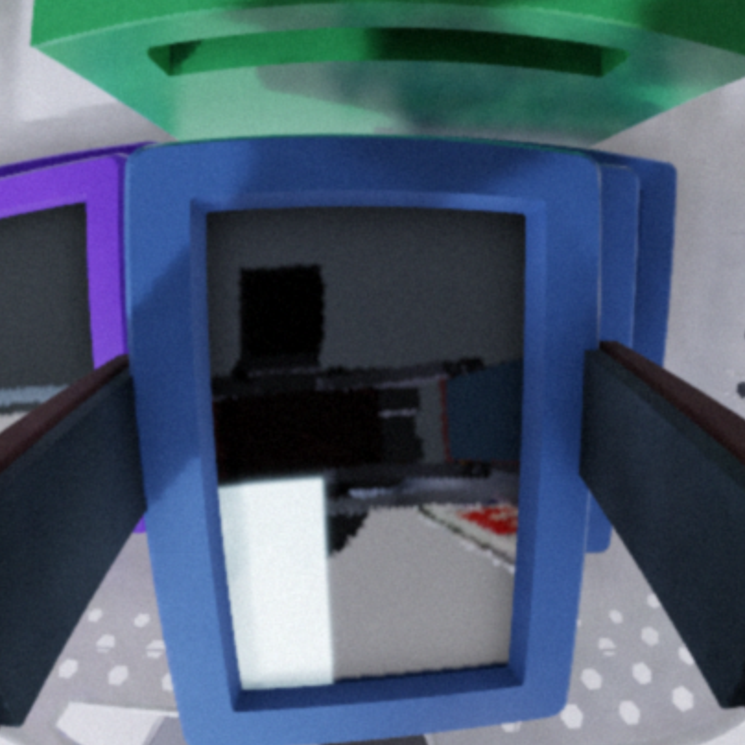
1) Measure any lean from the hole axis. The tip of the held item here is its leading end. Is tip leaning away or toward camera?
away
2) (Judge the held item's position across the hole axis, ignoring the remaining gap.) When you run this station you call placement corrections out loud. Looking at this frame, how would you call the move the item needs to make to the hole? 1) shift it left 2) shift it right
2
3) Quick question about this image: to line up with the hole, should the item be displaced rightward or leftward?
It should be displaced rightward.
